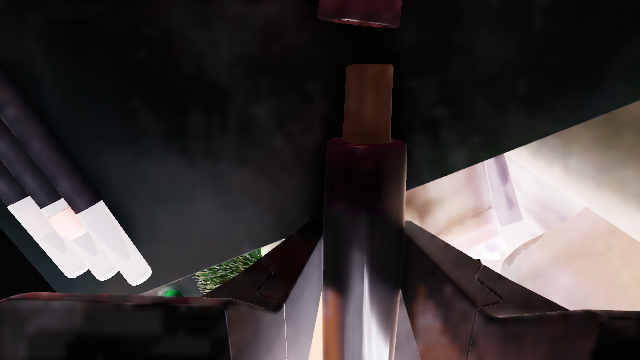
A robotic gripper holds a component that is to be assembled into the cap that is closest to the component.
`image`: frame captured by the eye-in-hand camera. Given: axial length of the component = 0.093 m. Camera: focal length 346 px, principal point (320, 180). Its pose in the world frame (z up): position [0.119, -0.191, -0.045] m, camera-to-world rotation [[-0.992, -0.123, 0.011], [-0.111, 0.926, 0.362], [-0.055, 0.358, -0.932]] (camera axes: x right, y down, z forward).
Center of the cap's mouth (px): (357, 23)
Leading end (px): (369, 64)
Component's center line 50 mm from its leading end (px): (362, 246)
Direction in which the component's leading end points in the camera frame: [0.00, -0.96, -0.27]
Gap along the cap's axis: 8.9 mm
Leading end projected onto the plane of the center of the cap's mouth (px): (375, 26)
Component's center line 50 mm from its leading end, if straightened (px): (342, 237)
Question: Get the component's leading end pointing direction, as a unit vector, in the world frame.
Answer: [0.11, -0.99, -0.09]
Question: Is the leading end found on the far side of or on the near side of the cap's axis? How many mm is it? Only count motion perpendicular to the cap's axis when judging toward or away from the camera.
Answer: Hard to tell from this view: probably between 3.0 mm to the near side and 11.0 mm to the far side. I'd look again from closer, or from another side.
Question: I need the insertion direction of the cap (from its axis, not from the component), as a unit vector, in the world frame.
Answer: [0.00, -1.00, 0.00]
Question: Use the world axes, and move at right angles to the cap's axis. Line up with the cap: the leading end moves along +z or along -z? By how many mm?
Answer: Unclear from this view: somewhere between 4.0 mm -z and 8.0 mm +z. A closer look or another angle would help.
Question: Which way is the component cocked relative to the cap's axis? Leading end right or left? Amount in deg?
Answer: Left, 7 deg
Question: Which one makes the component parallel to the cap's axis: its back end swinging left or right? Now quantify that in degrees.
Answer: Left, 7 deg
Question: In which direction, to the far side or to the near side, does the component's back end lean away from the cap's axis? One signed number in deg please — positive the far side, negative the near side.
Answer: -5
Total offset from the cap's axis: 5.2 mm
